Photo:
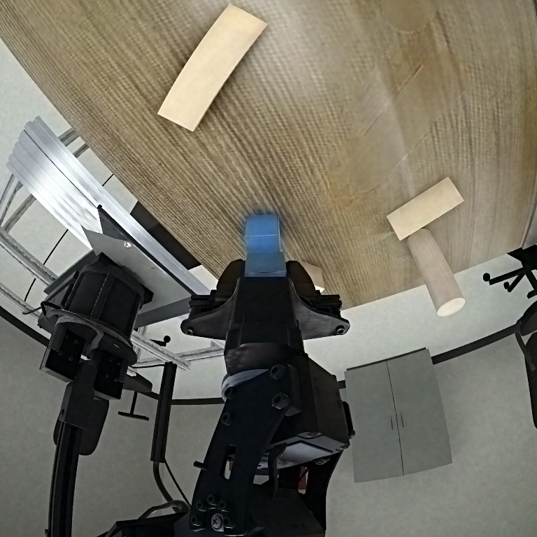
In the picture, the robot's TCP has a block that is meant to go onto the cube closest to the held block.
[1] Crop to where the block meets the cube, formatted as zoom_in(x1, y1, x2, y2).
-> zoom_in(230, 200, 330, 300)
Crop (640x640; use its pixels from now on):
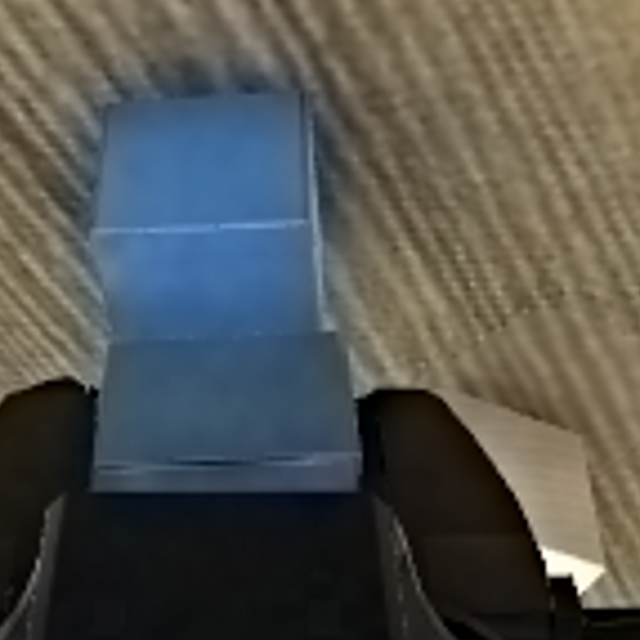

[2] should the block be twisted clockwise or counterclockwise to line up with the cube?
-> counterclockwise

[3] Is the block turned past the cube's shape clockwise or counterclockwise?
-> clockwise

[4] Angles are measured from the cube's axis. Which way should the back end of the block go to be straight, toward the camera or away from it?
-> Away from the camera, by 18°.

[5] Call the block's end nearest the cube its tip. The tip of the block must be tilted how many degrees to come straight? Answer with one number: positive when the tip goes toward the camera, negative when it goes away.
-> +18°

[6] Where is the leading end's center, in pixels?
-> (230, 435)

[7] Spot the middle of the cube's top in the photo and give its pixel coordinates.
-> (212, 310)

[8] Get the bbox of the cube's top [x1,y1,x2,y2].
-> [87, 218, 327, 393]

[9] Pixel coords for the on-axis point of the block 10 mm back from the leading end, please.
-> (230, 477)

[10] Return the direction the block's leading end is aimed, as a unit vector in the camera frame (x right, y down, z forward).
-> [-0.01, -0.51, 0.86]

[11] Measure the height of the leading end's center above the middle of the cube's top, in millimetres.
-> 22.3

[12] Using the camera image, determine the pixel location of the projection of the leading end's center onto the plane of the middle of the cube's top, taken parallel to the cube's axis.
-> (232, 312)
